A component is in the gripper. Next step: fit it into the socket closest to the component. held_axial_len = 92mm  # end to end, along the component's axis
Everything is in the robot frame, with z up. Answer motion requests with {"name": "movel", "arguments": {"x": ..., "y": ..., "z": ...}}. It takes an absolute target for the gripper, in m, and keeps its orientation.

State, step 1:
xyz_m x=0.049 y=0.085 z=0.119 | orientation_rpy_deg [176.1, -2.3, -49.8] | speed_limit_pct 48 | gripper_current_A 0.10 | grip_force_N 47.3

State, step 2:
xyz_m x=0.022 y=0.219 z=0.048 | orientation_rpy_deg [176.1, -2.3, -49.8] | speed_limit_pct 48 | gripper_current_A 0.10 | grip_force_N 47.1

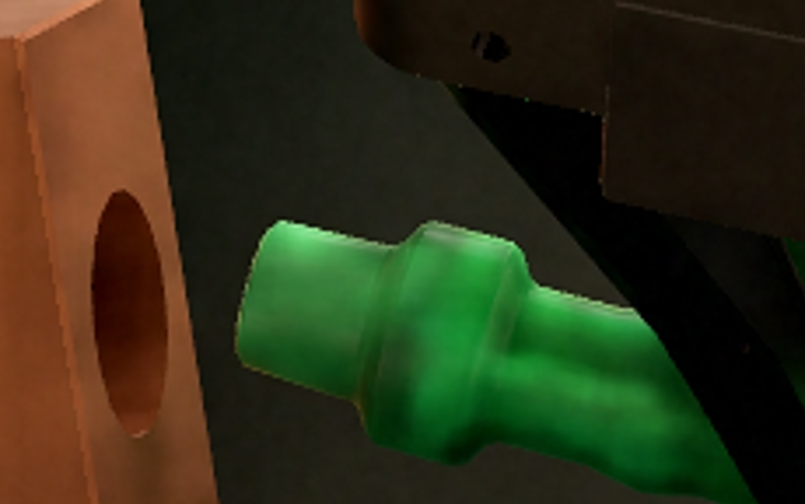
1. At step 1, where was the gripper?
x=0.049 y=0.085 z=0.119
